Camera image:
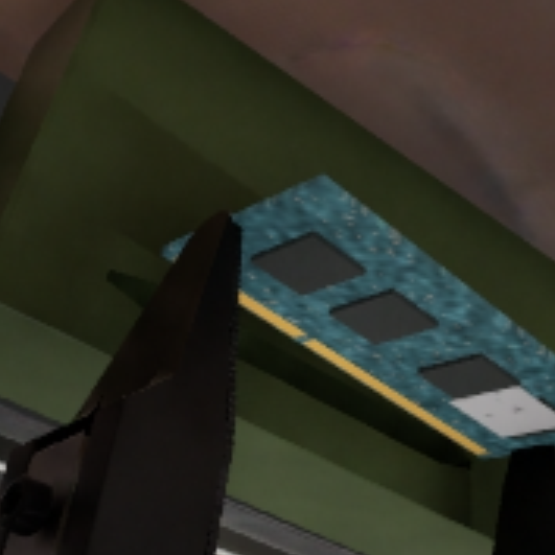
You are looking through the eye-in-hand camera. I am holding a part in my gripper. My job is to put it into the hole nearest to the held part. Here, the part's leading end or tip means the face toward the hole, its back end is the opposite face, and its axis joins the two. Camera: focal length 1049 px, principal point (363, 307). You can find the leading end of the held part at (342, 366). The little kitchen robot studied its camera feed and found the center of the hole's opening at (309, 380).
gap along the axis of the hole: 5.7 mm
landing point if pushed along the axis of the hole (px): (318, 374)
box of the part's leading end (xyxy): [159, 246, 483, 459]
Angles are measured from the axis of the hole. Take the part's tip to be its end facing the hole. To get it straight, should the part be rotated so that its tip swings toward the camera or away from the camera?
Away from the camera
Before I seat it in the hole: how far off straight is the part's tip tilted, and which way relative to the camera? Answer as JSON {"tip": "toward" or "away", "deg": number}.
{"tip": "toward", "deg": 5.1}
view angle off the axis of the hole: 39.5°
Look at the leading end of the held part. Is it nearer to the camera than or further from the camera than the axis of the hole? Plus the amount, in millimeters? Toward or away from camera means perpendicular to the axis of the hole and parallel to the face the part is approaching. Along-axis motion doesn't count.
further, 2.0 mm
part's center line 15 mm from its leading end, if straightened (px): (410, 340)
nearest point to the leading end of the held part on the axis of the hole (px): (333, 371)
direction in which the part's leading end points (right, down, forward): [-0.72, 0.23, 0.66]
